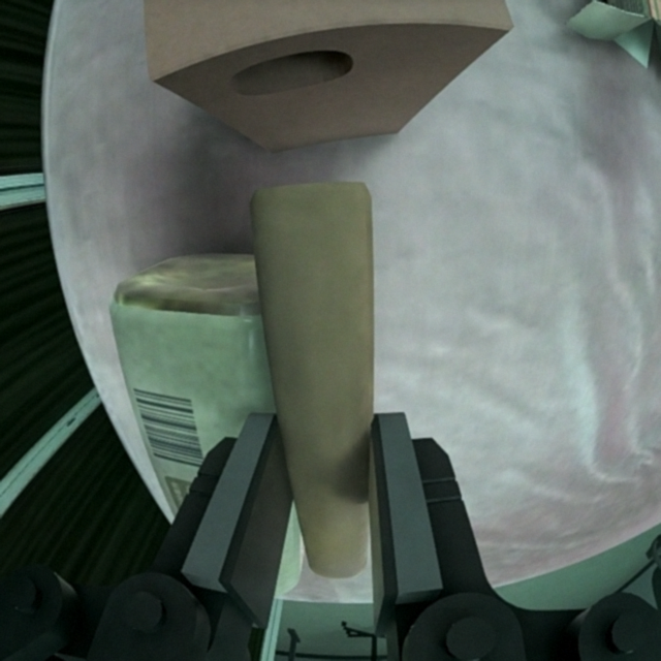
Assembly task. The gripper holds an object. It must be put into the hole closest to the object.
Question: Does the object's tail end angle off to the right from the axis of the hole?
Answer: no
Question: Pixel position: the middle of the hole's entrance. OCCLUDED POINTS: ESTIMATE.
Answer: (291, 74)
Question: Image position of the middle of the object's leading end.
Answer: (309, 186)
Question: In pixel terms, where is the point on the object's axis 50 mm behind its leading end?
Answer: (328, 452)
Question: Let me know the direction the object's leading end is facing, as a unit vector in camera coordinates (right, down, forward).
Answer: [-0.05, -0.92, -0.38]
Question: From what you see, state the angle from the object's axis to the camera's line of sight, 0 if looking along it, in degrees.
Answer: 87°
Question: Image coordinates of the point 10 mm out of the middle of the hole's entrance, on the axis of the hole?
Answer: (302, 132)
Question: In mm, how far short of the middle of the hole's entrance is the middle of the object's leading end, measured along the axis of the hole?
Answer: 18 mm
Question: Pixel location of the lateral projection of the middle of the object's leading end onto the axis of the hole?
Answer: (312, 185)
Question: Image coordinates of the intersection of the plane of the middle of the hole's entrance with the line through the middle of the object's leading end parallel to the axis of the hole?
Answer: (288, 74)
